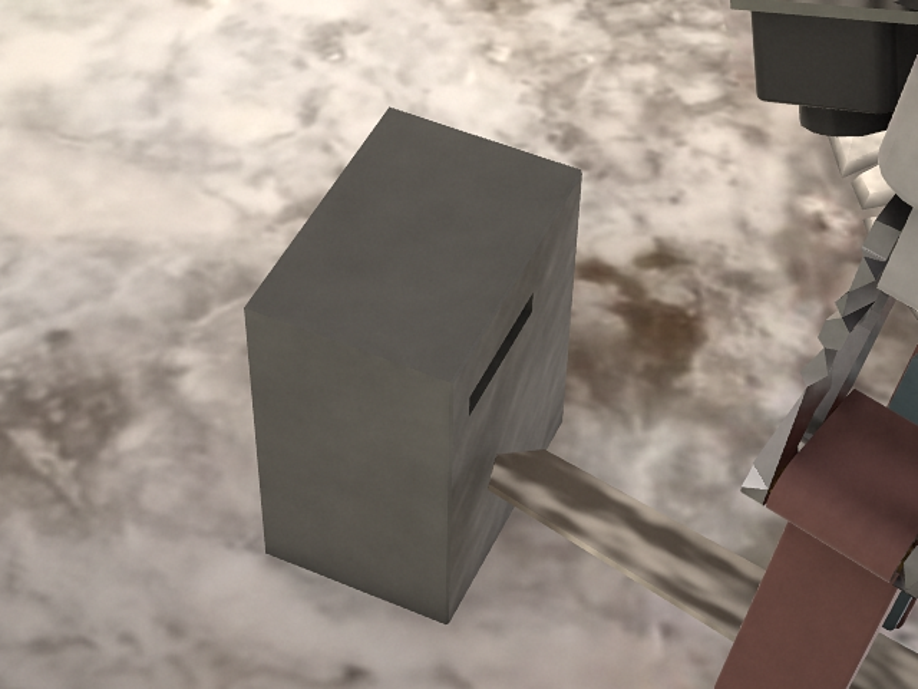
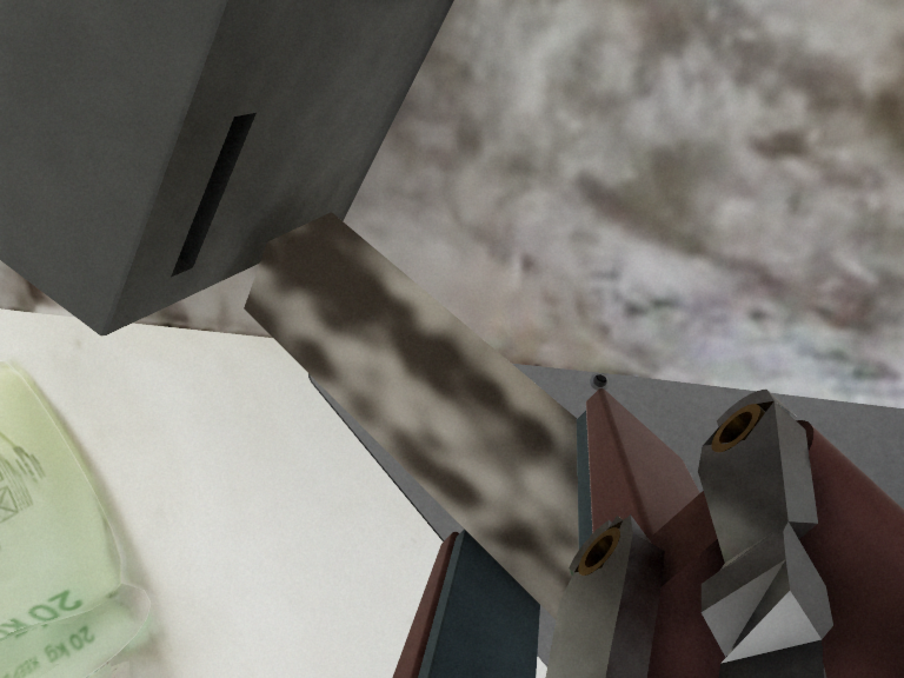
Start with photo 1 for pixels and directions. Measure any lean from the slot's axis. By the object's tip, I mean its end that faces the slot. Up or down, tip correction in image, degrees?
Down 9°
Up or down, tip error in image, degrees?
Up 9°
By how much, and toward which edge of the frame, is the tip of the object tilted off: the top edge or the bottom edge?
9° toward the top edge
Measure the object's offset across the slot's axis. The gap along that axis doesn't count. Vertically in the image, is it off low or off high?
Low
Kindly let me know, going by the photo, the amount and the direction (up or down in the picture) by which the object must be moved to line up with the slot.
Up, 20 mm
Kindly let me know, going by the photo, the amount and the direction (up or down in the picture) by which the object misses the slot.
Down, 20 mm
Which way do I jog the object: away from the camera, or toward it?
toward
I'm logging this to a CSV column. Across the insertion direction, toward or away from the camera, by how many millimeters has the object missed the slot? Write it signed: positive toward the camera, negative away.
-7
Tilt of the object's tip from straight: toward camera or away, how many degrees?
Away, 4°
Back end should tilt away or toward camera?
away
